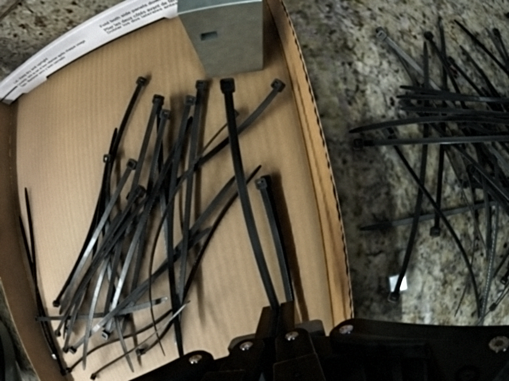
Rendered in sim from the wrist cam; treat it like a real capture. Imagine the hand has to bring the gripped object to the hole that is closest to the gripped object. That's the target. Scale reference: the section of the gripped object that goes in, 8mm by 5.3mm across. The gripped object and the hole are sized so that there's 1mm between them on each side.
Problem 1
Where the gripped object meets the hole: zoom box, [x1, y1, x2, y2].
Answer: [160, 10, 300, 150]
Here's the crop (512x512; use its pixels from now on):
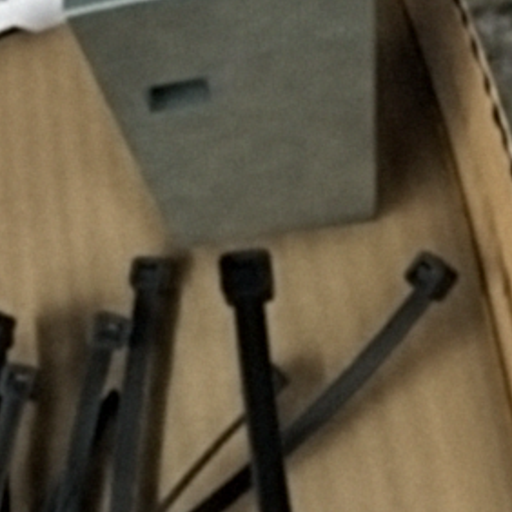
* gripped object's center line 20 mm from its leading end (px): (276, 379)
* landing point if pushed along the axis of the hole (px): (225, 87)
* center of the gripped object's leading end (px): (241, 253)
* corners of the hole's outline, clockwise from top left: (140, 88), (206, 76), (213, 102), (150, 113)

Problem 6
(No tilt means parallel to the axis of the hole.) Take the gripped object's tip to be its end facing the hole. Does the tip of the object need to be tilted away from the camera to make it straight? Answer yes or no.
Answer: no

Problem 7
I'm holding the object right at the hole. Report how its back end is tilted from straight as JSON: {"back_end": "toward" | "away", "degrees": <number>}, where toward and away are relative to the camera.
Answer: {"back_end": "toward", "degrees": 2}
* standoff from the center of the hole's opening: 29.6 mm

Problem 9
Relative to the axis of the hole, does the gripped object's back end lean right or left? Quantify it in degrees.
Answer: 8° right

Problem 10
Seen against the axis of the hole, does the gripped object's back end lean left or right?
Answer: right
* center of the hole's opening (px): (177, 95)
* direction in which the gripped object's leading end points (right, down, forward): [-0.26, -0.96, 0.03]
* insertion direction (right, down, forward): [-0.12, -0.99, 0.02]
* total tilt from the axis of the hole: 8°
